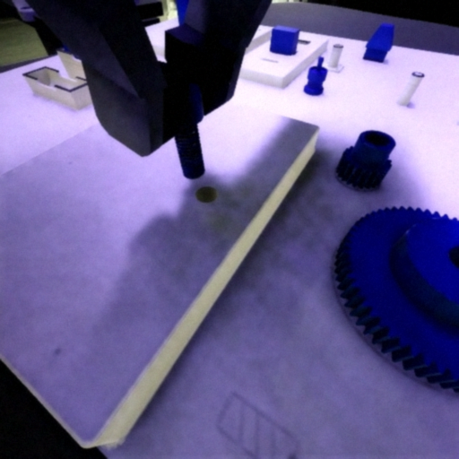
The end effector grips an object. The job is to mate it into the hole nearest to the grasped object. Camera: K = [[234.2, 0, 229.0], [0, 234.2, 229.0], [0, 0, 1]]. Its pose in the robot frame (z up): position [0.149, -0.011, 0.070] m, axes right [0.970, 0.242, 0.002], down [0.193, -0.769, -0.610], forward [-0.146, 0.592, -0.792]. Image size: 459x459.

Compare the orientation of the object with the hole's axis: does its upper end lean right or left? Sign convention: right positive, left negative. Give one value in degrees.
-3
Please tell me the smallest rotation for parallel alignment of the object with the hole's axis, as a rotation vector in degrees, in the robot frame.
[2, 4, 0]
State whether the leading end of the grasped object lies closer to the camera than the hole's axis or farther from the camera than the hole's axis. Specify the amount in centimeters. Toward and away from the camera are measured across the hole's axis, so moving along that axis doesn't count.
0.24 cm farther
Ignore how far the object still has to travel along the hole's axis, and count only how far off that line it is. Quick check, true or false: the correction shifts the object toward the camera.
True
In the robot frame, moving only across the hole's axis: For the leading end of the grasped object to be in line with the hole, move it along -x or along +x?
+x
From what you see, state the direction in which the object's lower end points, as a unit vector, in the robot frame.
[0.07, -0.03, -1.00]
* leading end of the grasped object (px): x=194, y=173
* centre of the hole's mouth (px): x=206, y=194
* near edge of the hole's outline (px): x=207, y=202
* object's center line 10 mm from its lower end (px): x=189, y=148
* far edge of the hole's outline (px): x=205, y=186
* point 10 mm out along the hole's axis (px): x=204, y=174
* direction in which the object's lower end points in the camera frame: [0.06, 0.65, 0.76]
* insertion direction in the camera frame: [0.00, 0.61, 0.79]
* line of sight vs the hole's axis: 46°
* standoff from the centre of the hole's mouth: 0.92 cm
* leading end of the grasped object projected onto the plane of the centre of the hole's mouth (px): x=197, y=191
